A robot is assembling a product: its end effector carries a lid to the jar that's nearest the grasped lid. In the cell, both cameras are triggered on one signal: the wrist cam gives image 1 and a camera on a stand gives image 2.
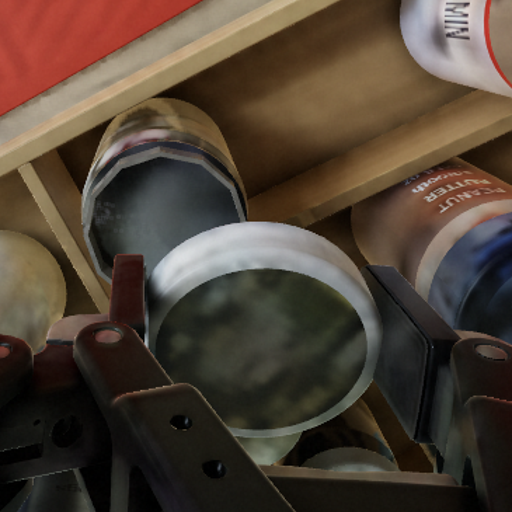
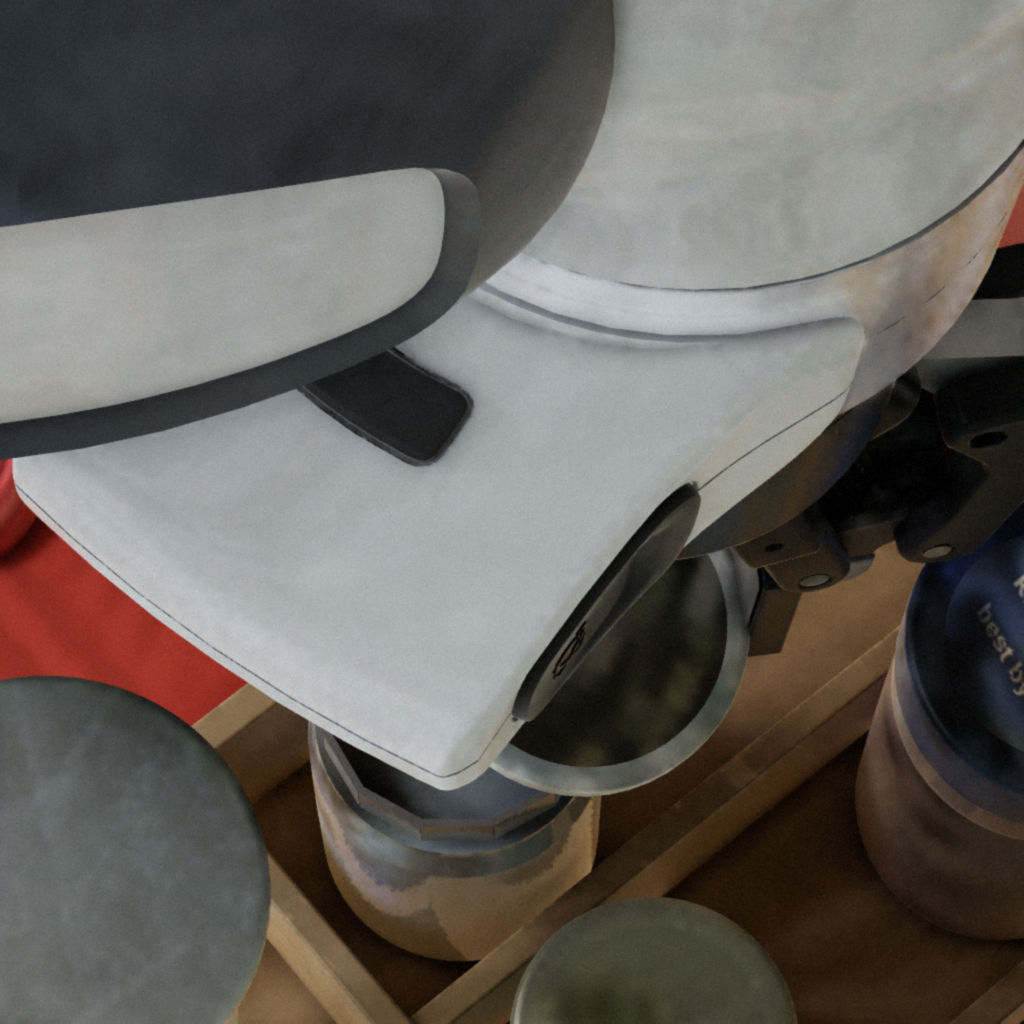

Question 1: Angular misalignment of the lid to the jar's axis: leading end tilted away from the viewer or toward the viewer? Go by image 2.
away
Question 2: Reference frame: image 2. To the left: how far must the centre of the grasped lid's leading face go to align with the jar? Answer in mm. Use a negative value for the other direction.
21.3
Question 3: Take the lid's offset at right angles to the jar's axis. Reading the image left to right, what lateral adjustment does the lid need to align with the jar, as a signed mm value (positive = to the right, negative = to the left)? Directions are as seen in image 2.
-21.3 mm
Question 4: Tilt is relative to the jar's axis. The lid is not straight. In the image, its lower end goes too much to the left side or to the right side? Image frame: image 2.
left
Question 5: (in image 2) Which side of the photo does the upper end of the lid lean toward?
The right.
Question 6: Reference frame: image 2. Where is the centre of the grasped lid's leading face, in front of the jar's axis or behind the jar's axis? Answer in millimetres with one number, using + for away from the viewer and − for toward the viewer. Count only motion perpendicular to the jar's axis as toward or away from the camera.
-2.6
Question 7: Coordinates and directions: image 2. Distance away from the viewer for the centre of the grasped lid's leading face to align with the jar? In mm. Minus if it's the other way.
2.6
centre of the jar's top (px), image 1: [164, 231]
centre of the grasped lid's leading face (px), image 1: [251, 318]
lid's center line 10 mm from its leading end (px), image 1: [257, 348]
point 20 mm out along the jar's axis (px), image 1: [165, 256]
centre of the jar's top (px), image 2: [456, 698]
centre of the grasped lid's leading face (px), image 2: [580, 631]
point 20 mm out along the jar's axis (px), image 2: [454, 659]
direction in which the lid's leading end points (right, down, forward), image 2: [-0.05, 0.15, 0.99]
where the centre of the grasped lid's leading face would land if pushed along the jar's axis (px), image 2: [576, 712]
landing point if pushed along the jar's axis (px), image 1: [232, 254]
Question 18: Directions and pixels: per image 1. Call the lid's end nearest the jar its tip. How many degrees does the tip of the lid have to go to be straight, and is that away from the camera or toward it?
14°, away from the camera
